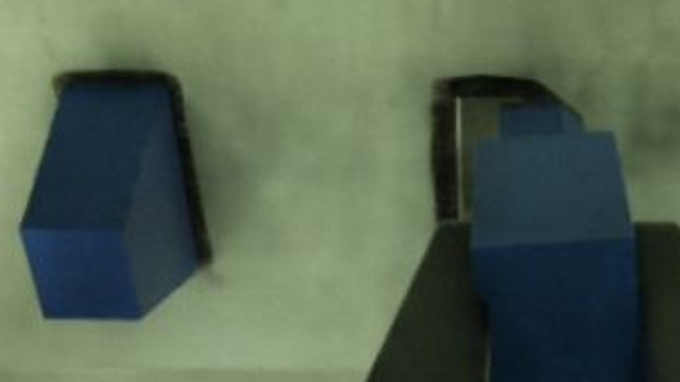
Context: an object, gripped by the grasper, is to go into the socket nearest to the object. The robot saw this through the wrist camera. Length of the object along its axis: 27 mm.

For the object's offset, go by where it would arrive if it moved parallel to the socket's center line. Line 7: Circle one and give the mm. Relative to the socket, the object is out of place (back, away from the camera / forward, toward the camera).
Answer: Forward, toward the camera, 2.5 mm
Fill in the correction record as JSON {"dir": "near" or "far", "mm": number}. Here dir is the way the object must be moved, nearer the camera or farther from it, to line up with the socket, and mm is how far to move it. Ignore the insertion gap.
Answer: {"dir": "far", "mm": 2.5}
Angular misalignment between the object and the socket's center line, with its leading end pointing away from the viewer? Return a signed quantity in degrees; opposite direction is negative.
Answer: 0
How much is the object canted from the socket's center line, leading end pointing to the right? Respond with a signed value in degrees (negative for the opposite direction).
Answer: -1
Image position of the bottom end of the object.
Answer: [545, 176]
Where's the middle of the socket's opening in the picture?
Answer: [506, 179]
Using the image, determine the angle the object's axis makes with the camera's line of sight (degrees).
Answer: 31°
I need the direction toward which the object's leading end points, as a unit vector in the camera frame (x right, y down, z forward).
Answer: [-0.03, -0.55, 0.84]
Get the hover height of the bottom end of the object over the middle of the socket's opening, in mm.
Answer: 3.8 mm
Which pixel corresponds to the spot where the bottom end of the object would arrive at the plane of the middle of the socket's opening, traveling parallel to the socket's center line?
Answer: [544, 156]
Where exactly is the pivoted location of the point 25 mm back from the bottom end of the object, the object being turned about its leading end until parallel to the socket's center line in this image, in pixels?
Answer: [555, 341]
